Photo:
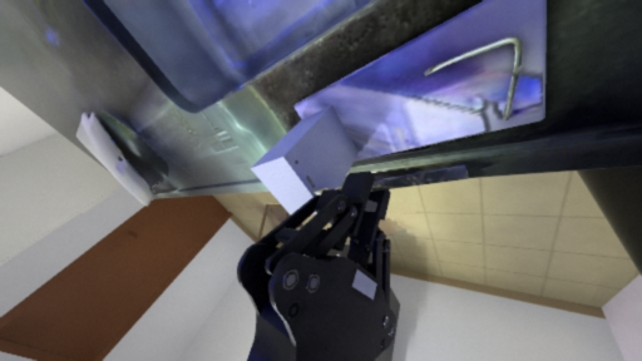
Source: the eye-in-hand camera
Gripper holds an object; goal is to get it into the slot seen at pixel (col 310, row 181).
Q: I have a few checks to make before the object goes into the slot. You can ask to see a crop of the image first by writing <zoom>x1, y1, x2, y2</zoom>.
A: <zoom>260, 130, 390, 260</zoom>
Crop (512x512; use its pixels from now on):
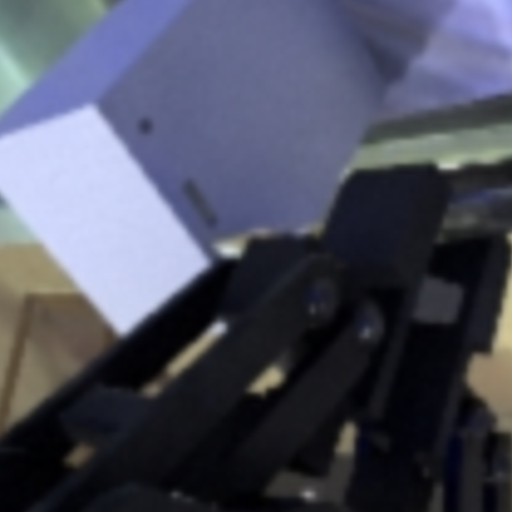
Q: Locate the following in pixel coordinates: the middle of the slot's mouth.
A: (200, 204)
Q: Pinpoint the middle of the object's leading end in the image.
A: (225, 253)
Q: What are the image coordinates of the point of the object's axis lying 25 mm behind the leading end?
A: (332, 237)
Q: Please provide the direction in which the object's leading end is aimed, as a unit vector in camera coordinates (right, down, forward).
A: [-0.74, 0.15, 0.65]
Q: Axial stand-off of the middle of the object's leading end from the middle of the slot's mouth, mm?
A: 1.1 mm
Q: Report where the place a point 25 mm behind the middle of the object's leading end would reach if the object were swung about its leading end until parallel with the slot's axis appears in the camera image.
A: (332, 239)
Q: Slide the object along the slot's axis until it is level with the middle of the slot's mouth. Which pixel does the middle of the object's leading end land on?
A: (221, 254)
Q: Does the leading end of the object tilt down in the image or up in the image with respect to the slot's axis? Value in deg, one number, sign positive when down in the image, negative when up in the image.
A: 0.7
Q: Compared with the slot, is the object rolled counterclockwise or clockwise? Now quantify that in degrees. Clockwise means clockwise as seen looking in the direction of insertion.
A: Unclear from this view: somewhere between 5.0 deg clockwise and 31.0 deg counterclockwise. A closer look or another angle would help.
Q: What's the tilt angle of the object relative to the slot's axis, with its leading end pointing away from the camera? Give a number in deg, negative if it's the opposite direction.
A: 0.2
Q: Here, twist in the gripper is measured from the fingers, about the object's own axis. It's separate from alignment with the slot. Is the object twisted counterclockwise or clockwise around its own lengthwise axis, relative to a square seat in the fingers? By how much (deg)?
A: Unclear from this view: somewhere between 7.0 deg clockwise and 29.0 deg counterclockwise. I'd look again from closer, or from another side.
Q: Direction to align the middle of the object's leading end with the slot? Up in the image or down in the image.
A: up
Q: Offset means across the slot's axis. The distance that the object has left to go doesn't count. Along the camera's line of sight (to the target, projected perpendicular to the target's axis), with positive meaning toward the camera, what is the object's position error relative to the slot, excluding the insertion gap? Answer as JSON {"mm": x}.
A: {"mm": -3.5}
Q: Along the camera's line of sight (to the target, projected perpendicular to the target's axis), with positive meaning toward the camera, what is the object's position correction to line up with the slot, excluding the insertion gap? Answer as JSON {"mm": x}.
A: {"mm": 3.5}
